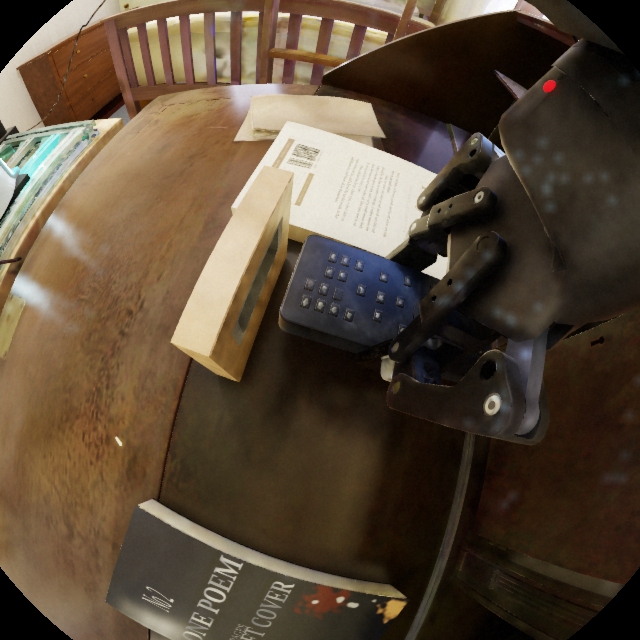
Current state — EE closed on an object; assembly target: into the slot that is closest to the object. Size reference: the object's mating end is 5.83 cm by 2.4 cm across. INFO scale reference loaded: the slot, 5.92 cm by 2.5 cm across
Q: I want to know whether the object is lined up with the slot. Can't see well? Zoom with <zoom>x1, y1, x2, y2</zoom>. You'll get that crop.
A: <zoom>160, 140, 460, 440</zoom>
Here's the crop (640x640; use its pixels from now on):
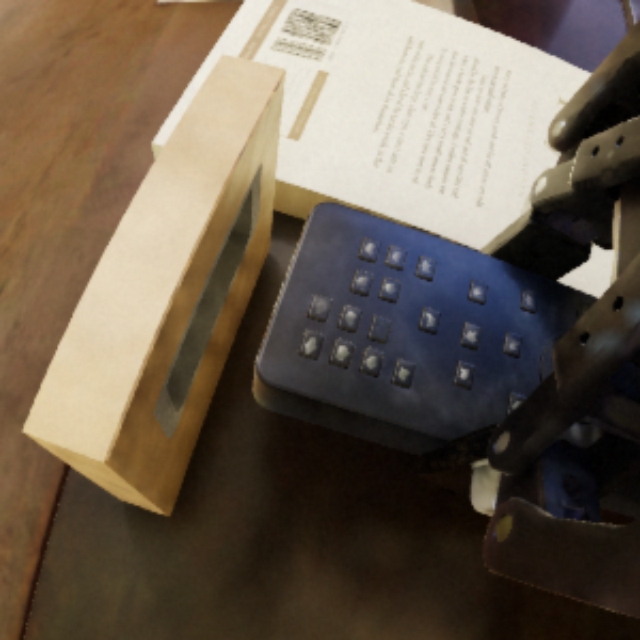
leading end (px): (281, 298)
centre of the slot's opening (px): (213, 298)
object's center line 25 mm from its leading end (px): (368, 325)
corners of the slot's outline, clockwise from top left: (252, 184), (251, 235), (178, 416), (165, 385)
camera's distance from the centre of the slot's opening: 15.6 cm
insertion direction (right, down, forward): [-0.95, -0.30, -0.04]
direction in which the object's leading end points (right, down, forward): [-0.95, -0.30, -0.07]
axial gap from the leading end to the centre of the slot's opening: 0.0158 m
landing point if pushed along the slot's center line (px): (226, 281)

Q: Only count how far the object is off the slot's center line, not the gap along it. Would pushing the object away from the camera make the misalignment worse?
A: Yes

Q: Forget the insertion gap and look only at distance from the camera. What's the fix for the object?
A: Move it toward the camera.

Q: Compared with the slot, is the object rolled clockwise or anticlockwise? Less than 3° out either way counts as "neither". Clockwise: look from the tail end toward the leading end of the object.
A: neither

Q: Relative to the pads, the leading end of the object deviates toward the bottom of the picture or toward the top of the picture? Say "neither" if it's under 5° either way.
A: neither

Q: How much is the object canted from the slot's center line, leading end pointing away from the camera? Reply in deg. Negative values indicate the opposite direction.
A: -1
